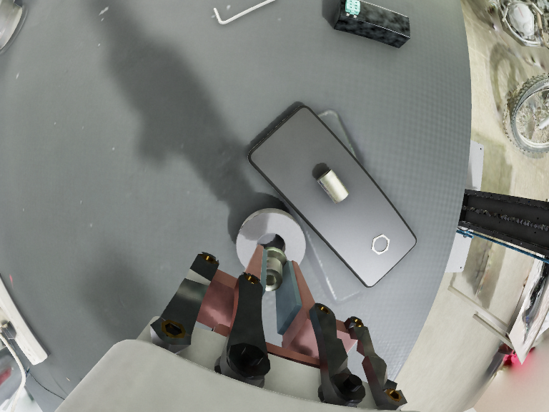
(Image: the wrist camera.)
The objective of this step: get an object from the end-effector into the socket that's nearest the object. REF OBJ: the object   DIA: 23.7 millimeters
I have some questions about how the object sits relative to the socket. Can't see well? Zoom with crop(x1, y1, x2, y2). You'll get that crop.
crop(220, 200, 320, 300)
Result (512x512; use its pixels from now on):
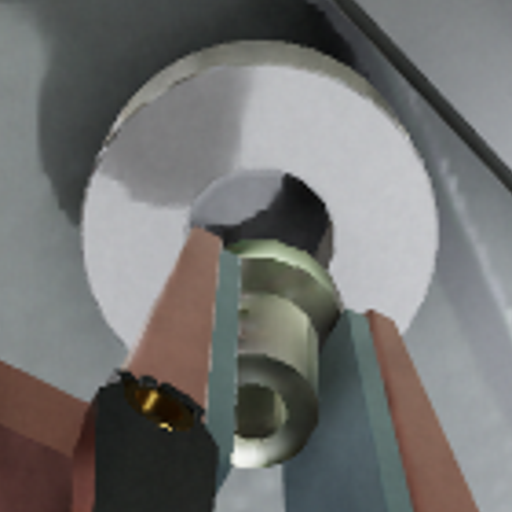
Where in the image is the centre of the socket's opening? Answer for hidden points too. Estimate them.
(259, 241)
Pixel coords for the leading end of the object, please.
(260, 319)
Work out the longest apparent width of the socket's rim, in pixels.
153
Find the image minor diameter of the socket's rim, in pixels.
143
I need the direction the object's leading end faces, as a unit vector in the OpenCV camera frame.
[0.03, -0.19, 0.98]
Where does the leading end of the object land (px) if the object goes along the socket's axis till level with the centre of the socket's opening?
(258, 250)
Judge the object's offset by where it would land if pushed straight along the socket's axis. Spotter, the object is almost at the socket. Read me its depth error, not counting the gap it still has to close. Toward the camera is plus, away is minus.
-1.5 mm
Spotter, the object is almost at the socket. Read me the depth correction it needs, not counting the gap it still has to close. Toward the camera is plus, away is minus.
+1.5 mm
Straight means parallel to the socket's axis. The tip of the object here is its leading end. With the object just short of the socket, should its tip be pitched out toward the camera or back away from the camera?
Back away from the camera
